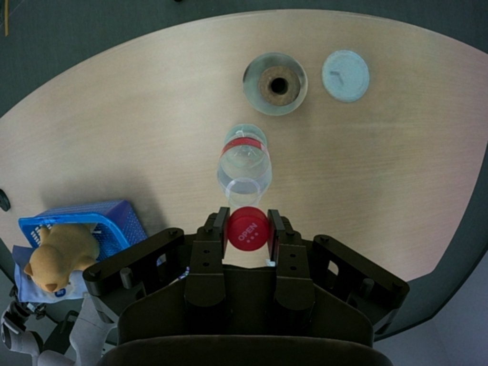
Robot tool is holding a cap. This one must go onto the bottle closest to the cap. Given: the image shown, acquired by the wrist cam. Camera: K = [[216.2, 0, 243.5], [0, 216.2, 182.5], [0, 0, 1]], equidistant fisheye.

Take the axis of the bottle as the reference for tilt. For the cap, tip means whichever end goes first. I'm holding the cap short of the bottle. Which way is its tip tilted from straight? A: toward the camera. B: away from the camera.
B

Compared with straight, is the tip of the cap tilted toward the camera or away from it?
The tip is tilted 13° away from the camera.

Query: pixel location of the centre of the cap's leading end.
(248, 224)

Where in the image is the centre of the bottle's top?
(243, 193)

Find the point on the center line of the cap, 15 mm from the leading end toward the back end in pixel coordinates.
(248, 235)

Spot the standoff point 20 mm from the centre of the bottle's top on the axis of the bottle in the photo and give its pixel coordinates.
(243, 207)

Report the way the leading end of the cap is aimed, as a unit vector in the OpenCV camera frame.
[0.03, -0.29, 0.96]

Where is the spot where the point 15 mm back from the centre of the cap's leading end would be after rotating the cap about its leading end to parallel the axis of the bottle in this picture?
(248, 239)

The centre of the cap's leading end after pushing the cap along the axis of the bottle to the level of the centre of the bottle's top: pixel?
(248, 194)

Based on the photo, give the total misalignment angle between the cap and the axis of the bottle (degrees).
13°
